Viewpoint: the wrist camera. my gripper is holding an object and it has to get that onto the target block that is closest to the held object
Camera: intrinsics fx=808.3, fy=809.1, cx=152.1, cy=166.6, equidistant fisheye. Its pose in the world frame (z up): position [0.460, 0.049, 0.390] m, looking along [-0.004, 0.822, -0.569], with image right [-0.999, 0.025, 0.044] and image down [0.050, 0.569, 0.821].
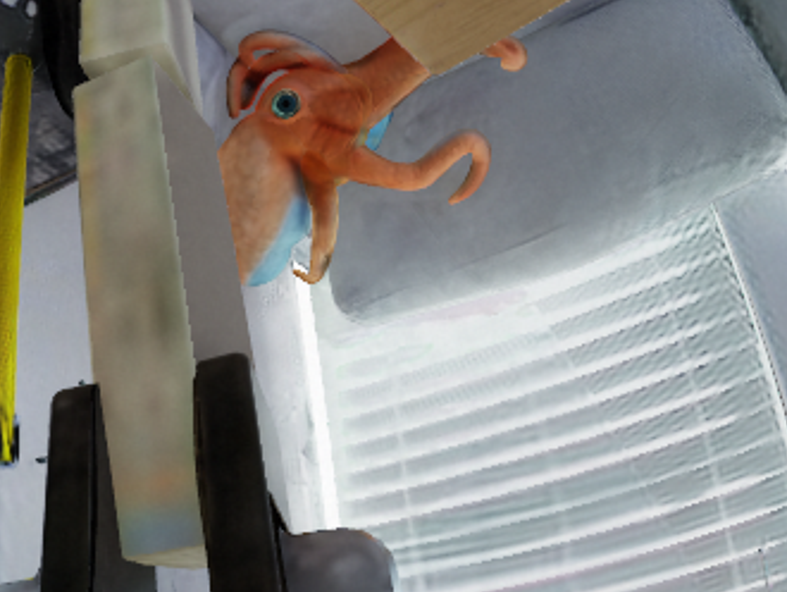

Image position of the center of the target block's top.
(145, 98)

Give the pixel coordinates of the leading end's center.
(145, 109)

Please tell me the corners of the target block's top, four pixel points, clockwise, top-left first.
(77, 63), (166, 40), (206, 129), (127, 147)

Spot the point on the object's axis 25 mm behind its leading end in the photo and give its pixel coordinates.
(160, 234)

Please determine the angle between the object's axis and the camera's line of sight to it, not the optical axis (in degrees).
51.5°

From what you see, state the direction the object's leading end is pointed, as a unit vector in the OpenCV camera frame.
[-0.10, -0.82, 0.57]

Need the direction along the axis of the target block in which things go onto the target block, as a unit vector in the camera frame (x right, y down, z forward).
[-0.04, -0.82, 0.57]

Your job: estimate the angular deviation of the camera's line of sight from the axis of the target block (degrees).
50.4°

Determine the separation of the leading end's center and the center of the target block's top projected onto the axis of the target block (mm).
0.9 mm

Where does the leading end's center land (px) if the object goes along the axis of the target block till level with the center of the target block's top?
(145, 105)

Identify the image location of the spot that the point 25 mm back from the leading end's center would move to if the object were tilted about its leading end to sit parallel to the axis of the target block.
(152, 234)

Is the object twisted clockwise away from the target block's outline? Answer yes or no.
No

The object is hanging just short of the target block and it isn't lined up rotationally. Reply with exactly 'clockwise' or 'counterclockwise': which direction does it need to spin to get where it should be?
clockwise

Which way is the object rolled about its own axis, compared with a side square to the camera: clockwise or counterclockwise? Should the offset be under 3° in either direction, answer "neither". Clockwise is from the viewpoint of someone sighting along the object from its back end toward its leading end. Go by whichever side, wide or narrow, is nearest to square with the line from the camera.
counterclockwise

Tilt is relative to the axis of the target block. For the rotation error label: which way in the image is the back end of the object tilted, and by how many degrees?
Right, 3.0°

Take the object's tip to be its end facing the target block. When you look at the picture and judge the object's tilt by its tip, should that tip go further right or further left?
The tip should go further right.

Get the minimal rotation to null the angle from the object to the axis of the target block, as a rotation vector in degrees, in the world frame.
[0, 3, 0]

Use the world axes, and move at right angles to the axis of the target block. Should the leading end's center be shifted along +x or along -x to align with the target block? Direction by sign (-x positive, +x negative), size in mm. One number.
0.0

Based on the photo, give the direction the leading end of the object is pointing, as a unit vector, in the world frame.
[0.05, 0.00, -1.00]

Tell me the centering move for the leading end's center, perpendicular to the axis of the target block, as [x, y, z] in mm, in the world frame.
[0.0, -2.1, 0.0]

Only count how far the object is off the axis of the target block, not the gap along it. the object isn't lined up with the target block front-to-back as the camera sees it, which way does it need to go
forward, toward the camera

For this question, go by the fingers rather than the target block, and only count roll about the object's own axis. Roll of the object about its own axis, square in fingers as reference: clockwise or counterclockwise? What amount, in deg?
counterclockwise, 10.9°
